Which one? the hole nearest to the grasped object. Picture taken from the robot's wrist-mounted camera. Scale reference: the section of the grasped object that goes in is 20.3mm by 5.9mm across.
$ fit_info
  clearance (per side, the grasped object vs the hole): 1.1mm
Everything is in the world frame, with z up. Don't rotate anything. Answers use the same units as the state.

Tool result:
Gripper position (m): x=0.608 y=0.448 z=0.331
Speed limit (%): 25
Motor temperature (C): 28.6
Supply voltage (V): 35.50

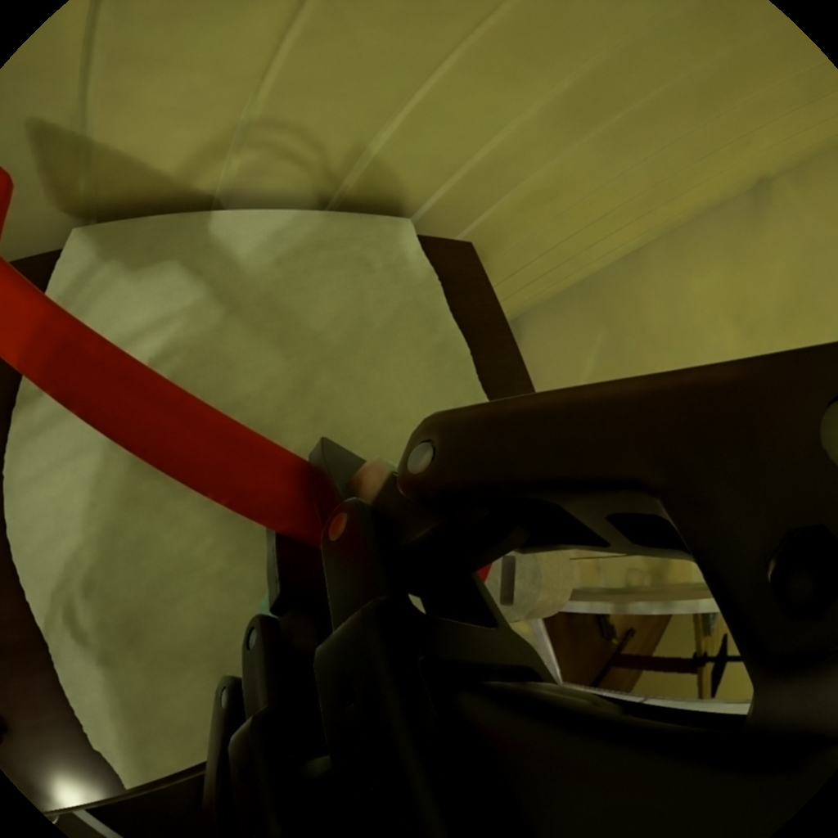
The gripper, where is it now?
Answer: x=0.608 y=0.448 z=0.331
